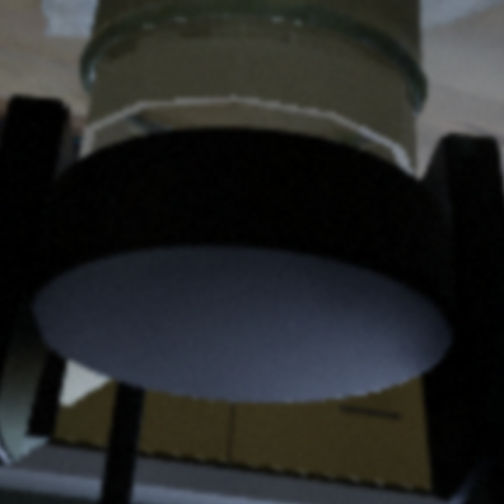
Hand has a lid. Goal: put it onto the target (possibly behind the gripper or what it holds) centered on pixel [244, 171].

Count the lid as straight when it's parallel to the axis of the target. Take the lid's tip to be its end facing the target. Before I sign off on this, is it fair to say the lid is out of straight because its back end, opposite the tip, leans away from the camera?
No
